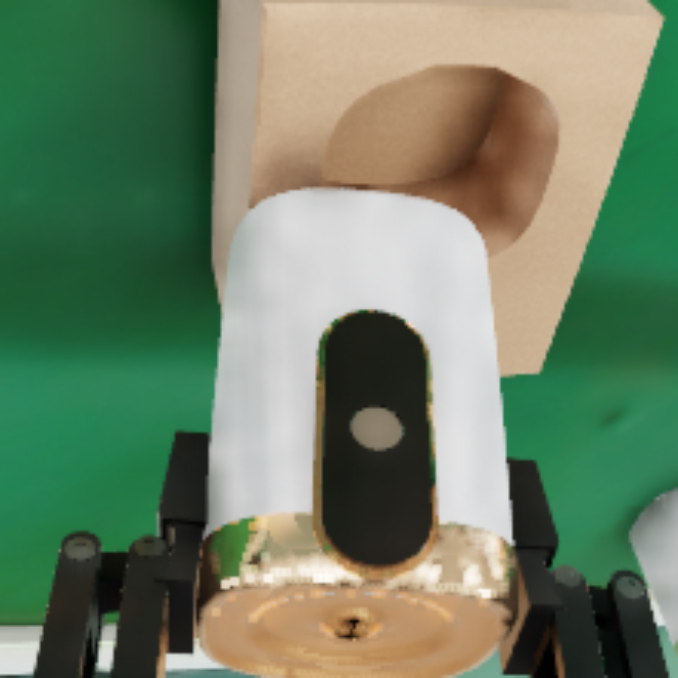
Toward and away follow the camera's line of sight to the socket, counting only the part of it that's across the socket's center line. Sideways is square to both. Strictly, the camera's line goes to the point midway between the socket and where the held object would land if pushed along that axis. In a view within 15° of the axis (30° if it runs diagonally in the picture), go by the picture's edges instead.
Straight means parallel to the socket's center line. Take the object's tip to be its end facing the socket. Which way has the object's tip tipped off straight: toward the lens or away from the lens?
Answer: Toward the lens, by 2°.

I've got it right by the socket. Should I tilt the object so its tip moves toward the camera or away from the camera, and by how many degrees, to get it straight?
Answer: Tip away from the camera, 2°

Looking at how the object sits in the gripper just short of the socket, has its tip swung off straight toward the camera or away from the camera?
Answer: Its tip has swung 2° toward the camera.

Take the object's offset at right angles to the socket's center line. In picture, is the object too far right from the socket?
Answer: No

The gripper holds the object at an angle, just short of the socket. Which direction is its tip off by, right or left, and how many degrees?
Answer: Right, 14 degrees
